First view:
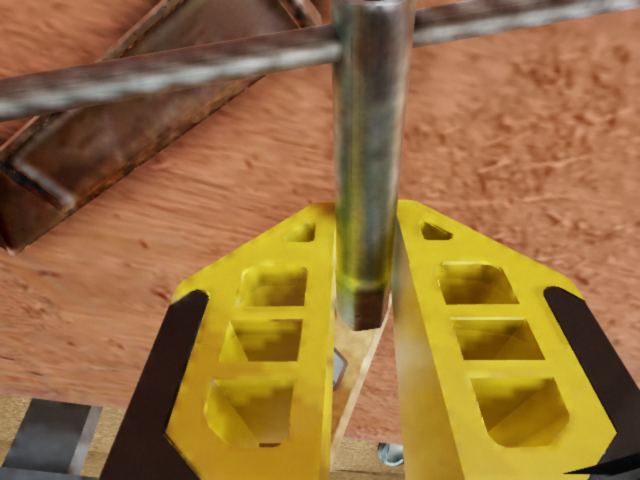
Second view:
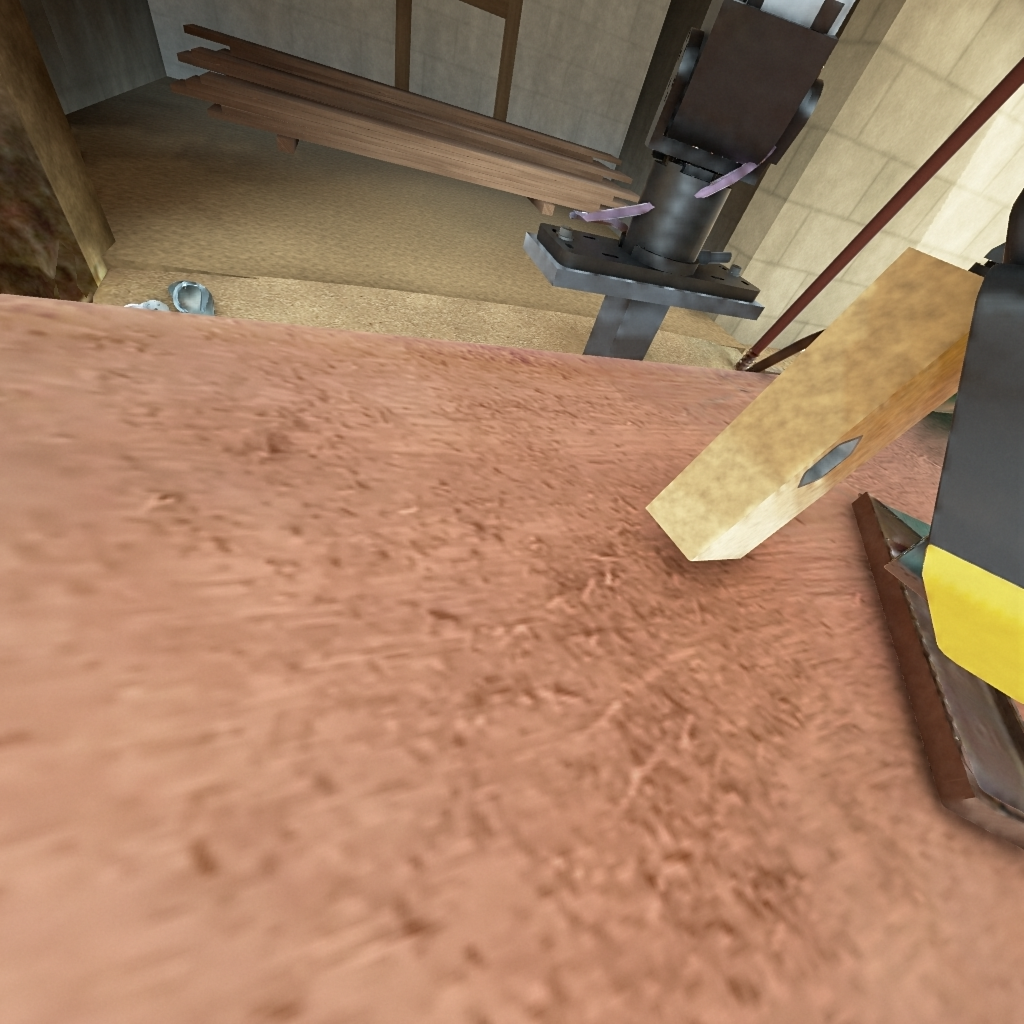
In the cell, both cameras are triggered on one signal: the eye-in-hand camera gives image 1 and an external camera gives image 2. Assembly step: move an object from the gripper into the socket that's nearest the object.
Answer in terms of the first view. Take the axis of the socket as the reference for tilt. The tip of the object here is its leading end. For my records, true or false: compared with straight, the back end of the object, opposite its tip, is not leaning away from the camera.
True
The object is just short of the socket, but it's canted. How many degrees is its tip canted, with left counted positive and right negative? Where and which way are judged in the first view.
-4.5°
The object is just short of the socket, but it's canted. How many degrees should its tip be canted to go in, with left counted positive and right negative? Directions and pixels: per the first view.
+4.5°
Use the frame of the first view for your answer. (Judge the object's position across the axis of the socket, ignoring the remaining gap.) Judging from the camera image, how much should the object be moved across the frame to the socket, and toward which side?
11 mm toward the left
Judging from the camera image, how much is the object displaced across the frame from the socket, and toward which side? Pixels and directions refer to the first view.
11 mm toward the right
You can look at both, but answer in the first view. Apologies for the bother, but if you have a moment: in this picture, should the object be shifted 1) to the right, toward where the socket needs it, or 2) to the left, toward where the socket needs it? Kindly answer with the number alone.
2
